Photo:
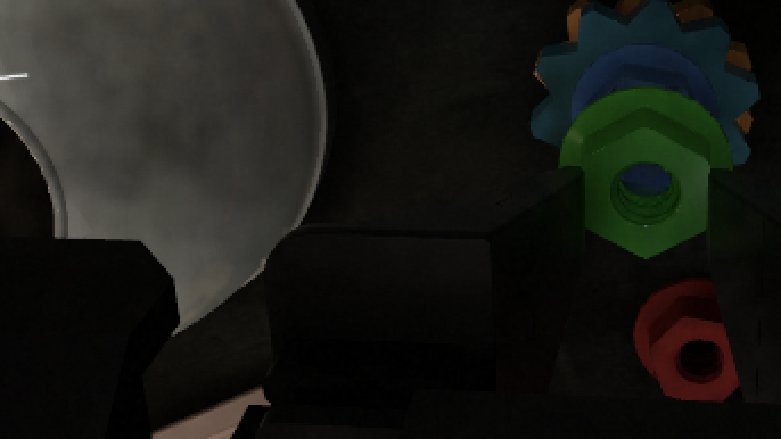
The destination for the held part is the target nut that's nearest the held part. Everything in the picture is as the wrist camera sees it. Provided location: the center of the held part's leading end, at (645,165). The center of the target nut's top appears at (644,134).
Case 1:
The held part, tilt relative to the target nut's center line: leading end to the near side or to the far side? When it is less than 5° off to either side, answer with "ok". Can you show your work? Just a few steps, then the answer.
If it were straight, the held part would be seen about 25° from end-on
It's seen about 26° from end-on
Its rear end leans 26 - 25 = 1° to the far side, so its leading end points to the near side
Final answer: ok
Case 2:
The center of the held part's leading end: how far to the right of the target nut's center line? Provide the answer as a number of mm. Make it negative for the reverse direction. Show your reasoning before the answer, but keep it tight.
Leading end at (645,165), target nut at (644,134)
Gap along the axis ≈ 22.5 mm
Pushed straight on, it lands at (644,122)
Its miss has a component of 0.9 px right
Scale that way ≈ 4.59 px/mm
Offset = 0.9 / 4.59 = 0.2 mm
Final answer: 0.2
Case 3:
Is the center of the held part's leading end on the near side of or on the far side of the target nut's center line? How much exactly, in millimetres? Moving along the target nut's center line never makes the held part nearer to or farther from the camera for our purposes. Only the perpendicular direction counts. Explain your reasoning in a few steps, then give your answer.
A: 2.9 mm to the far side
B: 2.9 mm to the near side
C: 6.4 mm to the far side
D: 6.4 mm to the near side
Leading end at (645,165), target nut at (644,134)
Gap along the axis ≈ 22.5 mm
Pushed straight on, it lands at (644,122)
Its miss has a component of 12.4 px to the near side
Scale that way ≈ 4.26 px/mm
Offset = 12.4 / 4.26 = 2.9 mm
Final answer: B
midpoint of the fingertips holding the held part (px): (653,185)
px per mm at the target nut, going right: 4.6
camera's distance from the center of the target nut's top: 22.6 cm
